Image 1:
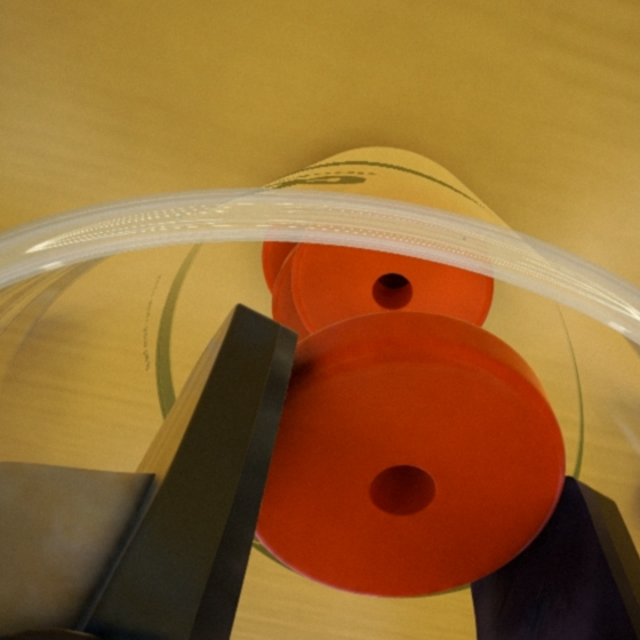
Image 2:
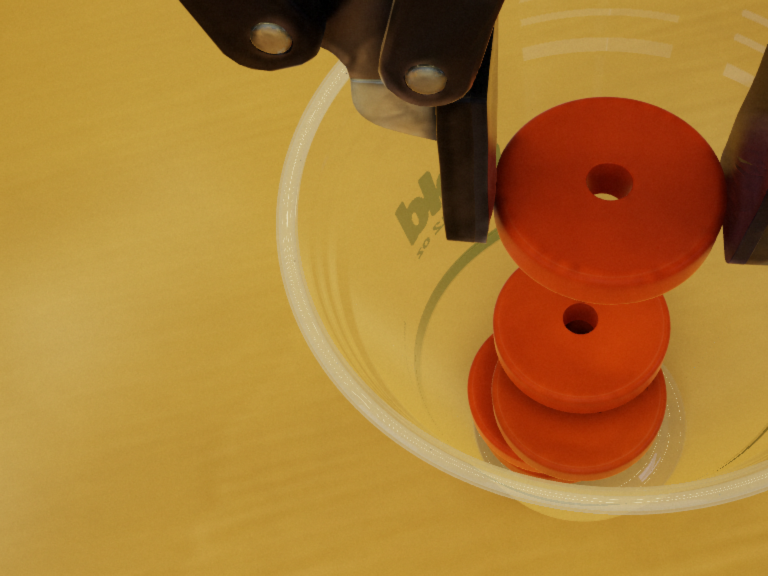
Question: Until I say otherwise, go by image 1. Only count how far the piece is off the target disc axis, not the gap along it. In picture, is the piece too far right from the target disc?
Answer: Yes
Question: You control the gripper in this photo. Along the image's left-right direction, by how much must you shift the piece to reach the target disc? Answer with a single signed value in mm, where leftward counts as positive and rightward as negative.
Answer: +2.5 mm
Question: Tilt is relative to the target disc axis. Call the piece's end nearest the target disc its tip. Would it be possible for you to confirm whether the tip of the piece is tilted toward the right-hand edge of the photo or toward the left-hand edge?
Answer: It is tilted toward the left-hand edge.
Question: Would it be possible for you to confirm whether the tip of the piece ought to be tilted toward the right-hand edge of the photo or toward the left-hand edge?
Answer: It ought to be tilted toward the right-hand edge.
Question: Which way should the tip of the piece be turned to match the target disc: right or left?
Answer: Right
